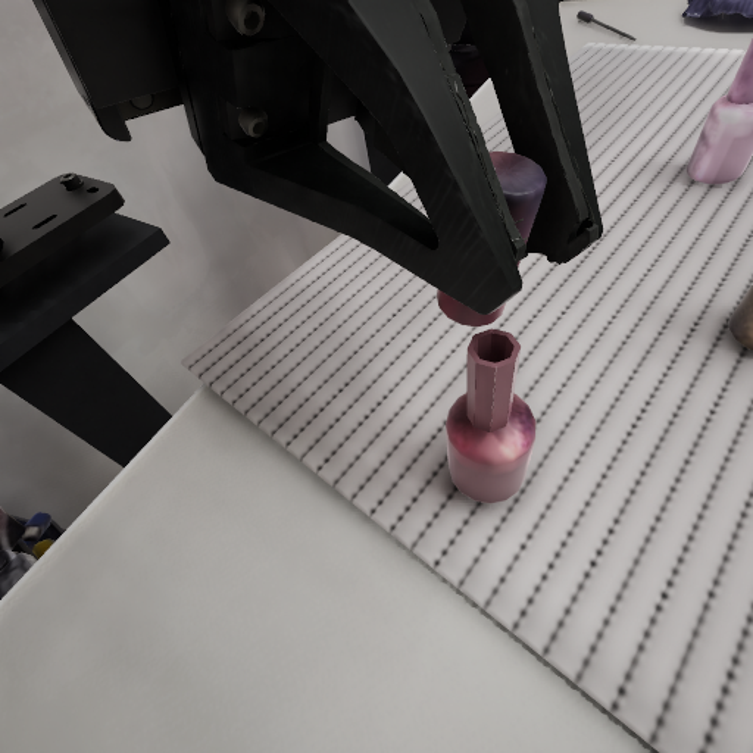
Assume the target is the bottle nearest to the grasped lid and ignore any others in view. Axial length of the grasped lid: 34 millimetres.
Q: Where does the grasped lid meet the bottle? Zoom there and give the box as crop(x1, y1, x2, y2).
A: crop(270, 130, 590, 450)
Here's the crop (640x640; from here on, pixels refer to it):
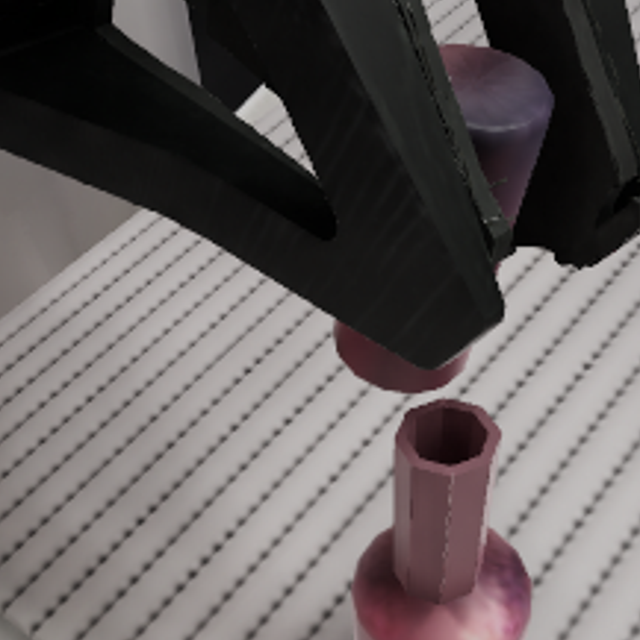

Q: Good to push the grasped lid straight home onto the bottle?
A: Not yet. Tilt the grasped lid's top 11 degrees left and 3 degrees away from the camera, pivoting on its leading end. Shift the grasped lid 6 mm right and 9 mm towards the camera. Then slide it straight on.
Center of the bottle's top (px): [447, 435]
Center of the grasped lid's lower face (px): [398, 346]
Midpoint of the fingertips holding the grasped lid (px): [537, 278]
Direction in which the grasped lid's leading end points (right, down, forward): [-0.01, 0.55, 0.84]
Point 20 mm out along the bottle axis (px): [457, 304]
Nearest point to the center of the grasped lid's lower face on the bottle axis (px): [450, 401]
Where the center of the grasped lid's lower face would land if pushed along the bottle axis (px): [398, 380]
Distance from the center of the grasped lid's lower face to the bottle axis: 11 mm
